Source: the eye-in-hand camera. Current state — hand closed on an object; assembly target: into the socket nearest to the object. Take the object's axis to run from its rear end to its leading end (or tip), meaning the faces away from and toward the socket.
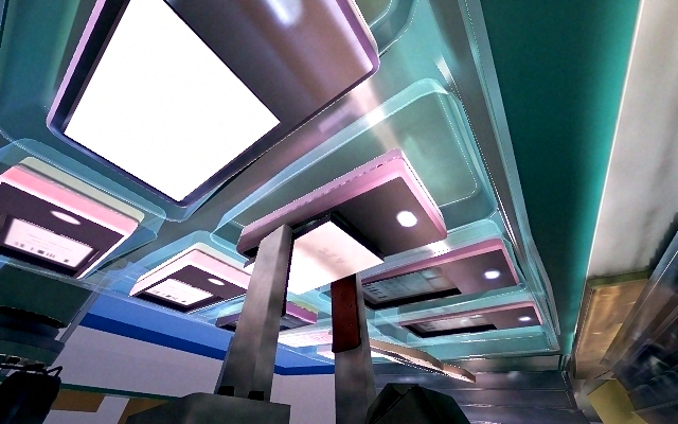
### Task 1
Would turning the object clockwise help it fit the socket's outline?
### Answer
Yes.
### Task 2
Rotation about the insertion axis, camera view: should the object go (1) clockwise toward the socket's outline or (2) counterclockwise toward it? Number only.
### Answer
1
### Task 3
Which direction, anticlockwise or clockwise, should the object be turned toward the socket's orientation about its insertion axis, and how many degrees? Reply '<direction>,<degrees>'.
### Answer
clockwise,5.1
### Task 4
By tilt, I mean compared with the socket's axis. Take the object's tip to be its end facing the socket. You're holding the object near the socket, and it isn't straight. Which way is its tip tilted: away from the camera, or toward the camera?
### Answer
away
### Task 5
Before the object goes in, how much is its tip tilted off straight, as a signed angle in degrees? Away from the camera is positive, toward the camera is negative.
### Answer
+1.7°
